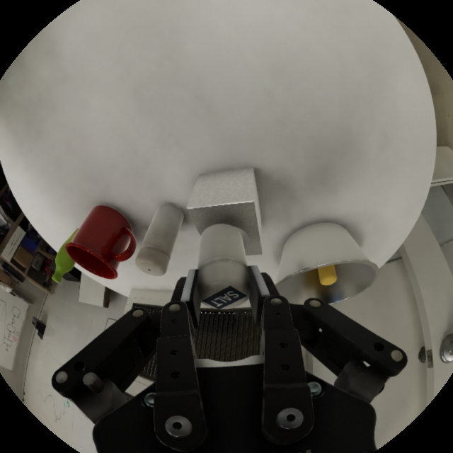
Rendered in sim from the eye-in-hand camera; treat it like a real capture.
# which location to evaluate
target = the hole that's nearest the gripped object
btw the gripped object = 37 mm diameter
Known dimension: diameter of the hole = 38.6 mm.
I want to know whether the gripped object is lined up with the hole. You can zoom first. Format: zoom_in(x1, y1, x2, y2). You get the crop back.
zoom_in(170, 160, 320, 310)
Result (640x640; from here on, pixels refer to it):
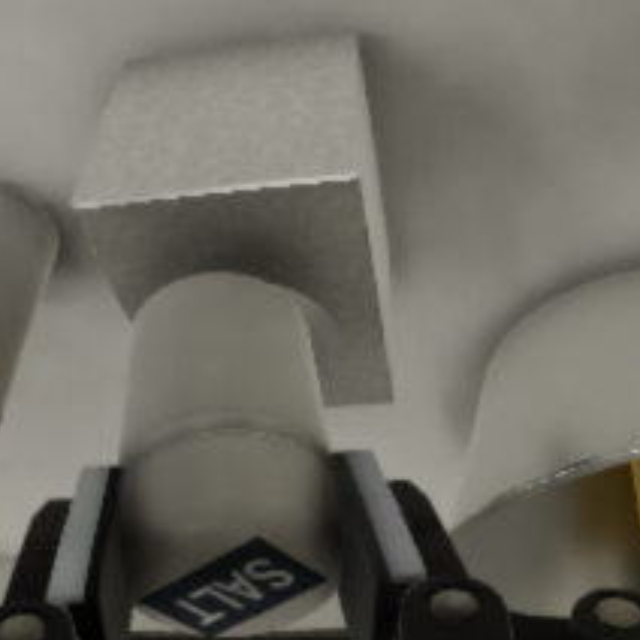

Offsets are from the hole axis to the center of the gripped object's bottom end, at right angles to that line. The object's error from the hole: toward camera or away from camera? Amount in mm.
Toward camera, 15 mm.

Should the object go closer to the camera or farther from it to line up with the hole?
Farther

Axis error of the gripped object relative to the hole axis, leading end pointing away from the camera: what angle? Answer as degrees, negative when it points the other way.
+14.1

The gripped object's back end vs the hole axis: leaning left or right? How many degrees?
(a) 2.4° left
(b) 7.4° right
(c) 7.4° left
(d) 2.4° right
b
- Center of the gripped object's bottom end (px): [218, 340]
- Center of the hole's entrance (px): [253, 336]
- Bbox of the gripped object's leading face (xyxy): [130, 267, 305, 403]
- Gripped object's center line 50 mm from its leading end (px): [228, 538]
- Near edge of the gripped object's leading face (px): [223, 267]
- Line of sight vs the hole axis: 52.6°
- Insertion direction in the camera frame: [0.10, -0.75, 0.66]
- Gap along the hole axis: 13 mm
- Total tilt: 15.8°
